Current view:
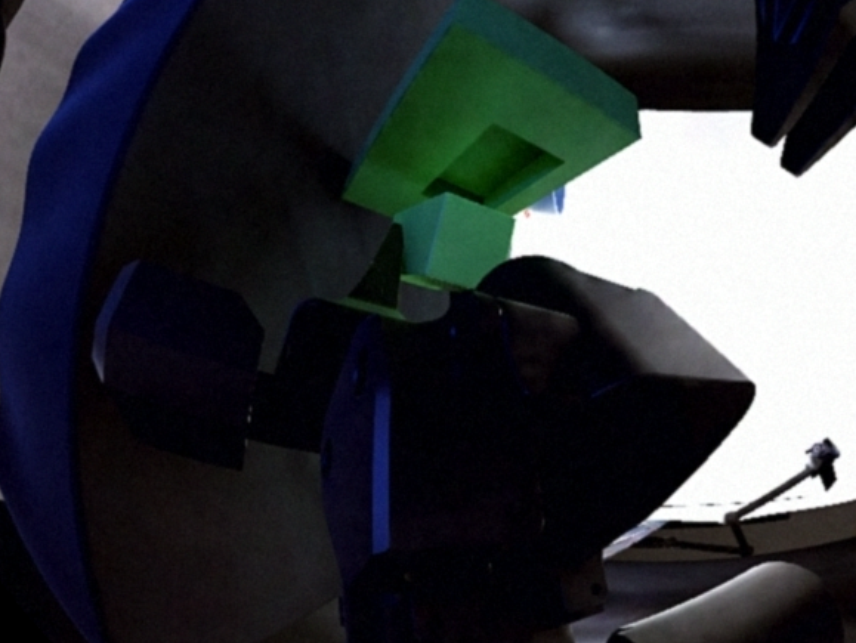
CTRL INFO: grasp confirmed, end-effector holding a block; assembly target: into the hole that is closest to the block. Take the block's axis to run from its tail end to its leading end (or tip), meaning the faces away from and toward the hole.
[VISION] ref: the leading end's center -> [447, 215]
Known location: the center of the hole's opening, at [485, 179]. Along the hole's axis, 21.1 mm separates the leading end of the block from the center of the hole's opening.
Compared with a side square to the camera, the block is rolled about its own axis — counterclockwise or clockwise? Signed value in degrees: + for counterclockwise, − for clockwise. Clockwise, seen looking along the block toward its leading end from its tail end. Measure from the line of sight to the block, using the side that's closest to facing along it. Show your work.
Across its leading end, its midline runs from [416, 204] to [477, 226]
Square to the camera, that would run from [413, 206] to [481, 224]
So it's rolled about 21° clockwise
So: -21
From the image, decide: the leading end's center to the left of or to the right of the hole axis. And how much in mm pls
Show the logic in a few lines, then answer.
Leading end at [447, 215], hole at [485, 179]
Gap along the axis ≈ 21.1 mm
Pushed straight in, it lands at [456, 173]
Its miss has a component of 29.6 px left
Scale that way ≈ 2.32 px/mm
Offset = 29.6 / 2.32 = 12.8 mm
So: 12.8 mm left
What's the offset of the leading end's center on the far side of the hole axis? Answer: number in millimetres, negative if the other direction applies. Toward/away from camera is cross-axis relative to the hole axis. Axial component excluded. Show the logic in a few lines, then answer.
Leading end at [447, 215], hole at [485, 179]
Gap along the axis ≈ 21.1 mm
Pushed straight in, it lands at [456, 173]
Its miss has a component of 0.5 px to the near side
Scale that way ≈ 1.28 px/mm
Offset = 0.5 / 1.28 = 0.4 mm
So: -0.4
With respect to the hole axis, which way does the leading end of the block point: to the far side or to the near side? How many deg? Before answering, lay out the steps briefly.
Leading end at [447, 215]
20 mm back along its center line: [435, 263]
If it were straight, that would be at [438, 260]
The difference has a component of 4.5 px to the far side
At about 0.92 px/mm, that's 4.5 / 0.92 = 4.9 mm
Its tail end leans asin(4.9 / 20) = 14° that way, so its leading end points to the near side
So: 14° to the near side
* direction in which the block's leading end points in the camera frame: [0.23, -0.95, 0.22]
